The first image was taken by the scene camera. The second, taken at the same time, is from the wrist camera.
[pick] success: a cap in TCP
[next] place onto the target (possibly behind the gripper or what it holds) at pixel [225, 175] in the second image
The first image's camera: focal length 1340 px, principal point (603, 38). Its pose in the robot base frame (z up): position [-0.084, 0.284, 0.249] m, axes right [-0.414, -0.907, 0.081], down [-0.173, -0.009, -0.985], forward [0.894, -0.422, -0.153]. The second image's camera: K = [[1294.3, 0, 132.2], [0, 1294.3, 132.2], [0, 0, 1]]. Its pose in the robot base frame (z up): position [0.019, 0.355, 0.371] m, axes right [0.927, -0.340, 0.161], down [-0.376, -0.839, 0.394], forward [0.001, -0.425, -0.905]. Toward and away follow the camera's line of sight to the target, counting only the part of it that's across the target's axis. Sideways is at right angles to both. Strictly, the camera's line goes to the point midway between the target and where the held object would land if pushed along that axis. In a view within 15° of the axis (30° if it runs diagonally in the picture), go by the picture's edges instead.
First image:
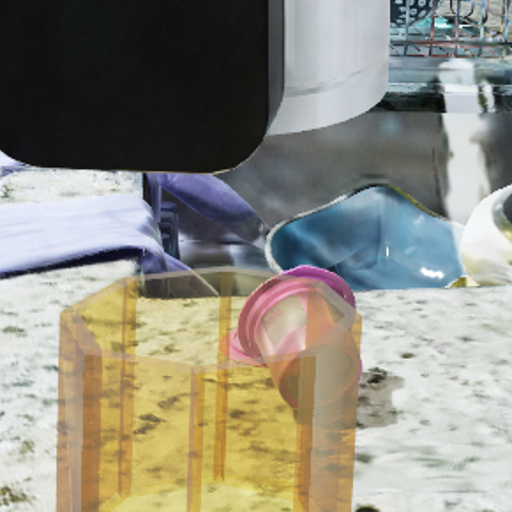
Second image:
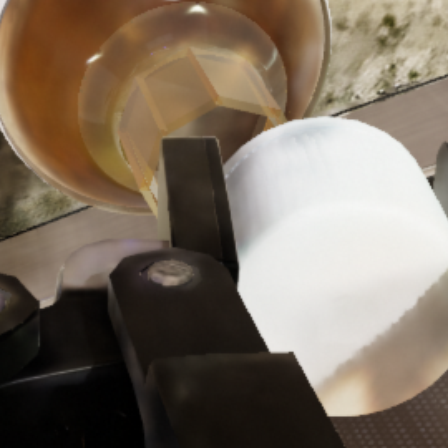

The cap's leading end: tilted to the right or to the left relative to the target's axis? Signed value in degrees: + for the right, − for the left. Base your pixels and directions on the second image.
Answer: 9

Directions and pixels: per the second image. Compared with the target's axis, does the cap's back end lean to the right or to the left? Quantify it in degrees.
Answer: 9 deg left
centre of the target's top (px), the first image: (212, 313)
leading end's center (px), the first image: (217, 72)
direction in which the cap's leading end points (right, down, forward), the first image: [-0.13, 0.94, 0.30]
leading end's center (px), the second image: (317, 220)
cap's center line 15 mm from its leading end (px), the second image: (334, 281)
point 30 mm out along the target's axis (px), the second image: (279, 276)
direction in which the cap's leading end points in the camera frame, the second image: [0.00, -0.43, 0.90]
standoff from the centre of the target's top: 19.8 mm
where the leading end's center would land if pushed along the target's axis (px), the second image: (278, 159)
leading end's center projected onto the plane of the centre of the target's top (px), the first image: (209, 281)
